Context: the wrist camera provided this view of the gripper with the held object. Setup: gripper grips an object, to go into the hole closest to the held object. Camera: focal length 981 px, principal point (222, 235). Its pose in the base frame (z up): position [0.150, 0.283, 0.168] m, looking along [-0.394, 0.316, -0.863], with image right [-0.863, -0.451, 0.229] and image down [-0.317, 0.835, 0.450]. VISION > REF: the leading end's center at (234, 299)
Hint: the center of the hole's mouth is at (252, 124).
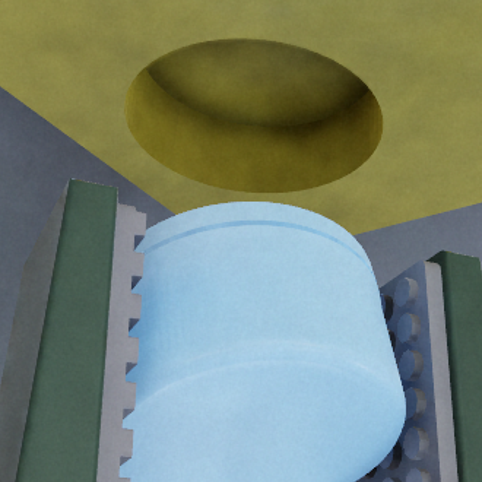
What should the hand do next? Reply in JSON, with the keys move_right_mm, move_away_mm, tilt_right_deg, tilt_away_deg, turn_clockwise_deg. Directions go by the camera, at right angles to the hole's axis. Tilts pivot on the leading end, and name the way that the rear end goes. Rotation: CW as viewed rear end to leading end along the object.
{"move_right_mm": 0.0, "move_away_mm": 0.0, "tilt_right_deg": -11, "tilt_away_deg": 15, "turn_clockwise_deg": 0}

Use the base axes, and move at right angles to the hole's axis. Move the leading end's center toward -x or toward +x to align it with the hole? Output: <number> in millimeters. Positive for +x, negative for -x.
0.0

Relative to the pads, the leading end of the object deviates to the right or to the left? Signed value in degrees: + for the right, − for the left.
0

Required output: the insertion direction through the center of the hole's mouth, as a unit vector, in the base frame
[0.00, -0.62, -0.79]

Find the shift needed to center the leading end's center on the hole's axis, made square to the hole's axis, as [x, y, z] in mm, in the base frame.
[0.0, 0.0, 0.0]
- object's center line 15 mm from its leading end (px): (250, 411)
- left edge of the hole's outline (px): (124, 111)
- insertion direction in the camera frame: [0.10, -0.87, 0.49]
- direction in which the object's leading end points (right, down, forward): [-0.10, -0.72, 0.69]
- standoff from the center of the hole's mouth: 24.3 mm
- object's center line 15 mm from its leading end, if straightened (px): (221, 428)
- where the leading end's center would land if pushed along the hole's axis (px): (252, 124)
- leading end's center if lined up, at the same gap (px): (234, 299)
